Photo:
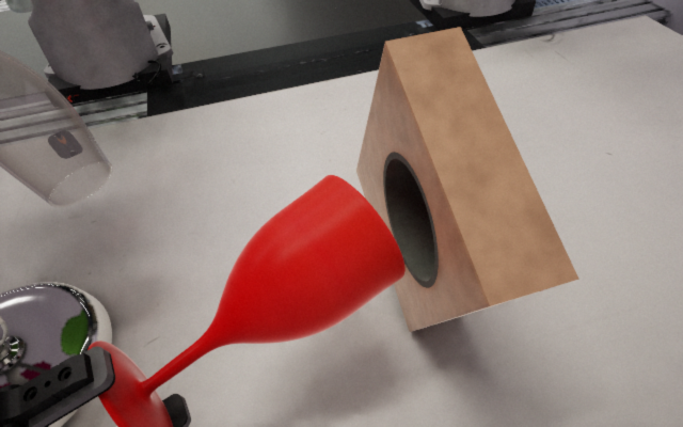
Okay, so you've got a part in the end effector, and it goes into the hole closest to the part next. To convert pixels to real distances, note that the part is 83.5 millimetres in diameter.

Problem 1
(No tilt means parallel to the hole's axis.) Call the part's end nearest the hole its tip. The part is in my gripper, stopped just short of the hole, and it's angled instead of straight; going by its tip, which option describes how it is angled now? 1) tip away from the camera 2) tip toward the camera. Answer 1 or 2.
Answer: 1
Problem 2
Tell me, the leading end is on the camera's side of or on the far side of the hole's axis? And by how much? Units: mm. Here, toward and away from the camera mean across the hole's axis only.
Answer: Unclear from this view: probably between 9.0 mm to the camera's side and 1.0 mm to the far side. A closer look or another angle would help.
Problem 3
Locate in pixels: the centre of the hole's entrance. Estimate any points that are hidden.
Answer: [407, 220]
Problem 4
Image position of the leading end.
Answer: [362, 227]
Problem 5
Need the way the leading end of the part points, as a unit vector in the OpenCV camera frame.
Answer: [0.78, -0.56, 0.28]
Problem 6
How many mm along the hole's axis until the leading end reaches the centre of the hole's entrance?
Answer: 32.1 mm
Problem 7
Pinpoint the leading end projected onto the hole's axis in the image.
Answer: [362, 231]
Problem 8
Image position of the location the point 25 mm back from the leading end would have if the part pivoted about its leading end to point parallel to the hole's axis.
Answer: [326, 237]
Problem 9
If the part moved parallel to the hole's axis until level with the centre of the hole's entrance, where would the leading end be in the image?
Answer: [407, 215]
